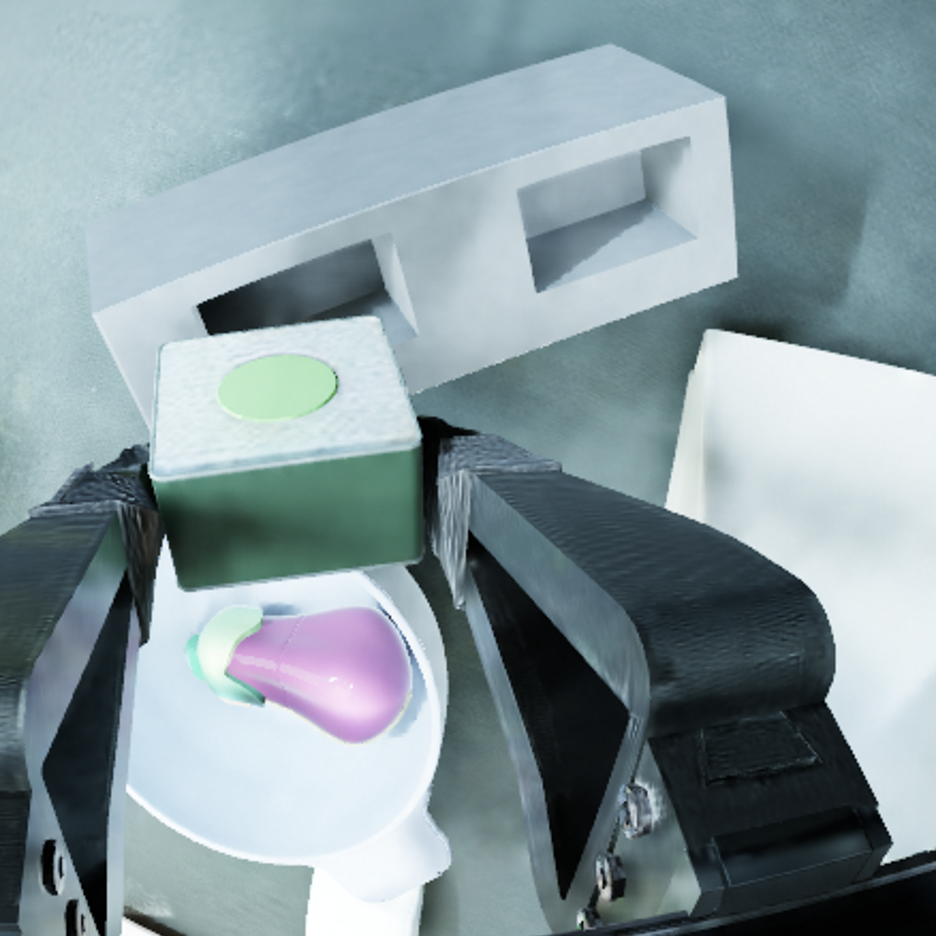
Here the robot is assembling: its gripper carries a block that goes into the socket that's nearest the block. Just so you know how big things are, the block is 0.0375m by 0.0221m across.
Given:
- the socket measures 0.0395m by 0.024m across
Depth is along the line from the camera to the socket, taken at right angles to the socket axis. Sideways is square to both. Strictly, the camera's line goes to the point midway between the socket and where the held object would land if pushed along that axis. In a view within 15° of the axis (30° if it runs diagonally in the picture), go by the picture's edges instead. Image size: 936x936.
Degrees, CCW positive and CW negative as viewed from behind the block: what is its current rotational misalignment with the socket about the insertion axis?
-11°

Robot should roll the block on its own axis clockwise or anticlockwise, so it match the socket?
anticlockwise

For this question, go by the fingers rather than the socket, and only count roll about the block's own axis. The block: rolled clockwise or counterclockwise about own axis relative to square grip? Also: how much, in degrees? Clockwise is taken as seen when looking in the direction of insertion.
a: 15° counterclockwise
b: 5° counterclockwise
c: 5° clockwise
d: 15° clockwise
b

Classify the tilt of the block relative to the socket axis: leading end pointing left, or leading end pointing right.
Right

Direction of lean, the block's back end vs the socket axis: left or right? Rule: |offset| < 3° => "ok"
Left

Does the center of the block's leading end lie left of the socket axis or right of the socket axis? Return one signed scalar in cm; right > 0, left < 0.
-1.0

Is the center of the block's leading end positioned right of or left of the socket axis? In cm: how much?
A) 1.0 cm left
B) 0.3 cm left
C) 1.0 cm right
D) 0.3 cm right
A

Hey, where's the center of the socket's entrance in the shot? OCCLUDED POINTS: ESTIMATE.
[309, 320]

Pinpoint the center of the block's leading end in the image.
[276, 381]

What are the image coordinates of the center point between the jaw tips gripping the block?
[284, 448]

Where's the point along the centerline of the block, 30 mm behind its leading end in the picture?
[290, 488]

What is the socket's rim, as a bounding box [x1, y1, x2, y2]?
[189, 230, 419, 406]

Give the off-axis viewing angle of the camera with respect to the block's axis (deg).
31°

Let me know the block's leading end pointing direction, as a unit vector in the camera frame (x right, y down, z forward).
[-0.03, -0.65, 0.76]

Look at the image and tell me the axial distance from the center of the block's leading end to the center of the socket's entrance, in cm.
1.9 cm

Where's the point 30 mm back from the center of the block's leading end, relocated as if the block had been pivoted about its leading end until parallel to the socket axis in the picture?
[317, 484]

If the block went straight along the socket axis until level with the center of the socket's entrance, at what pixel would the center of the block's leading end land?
[256, 331]

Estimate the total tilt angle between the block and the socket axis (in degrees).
8°
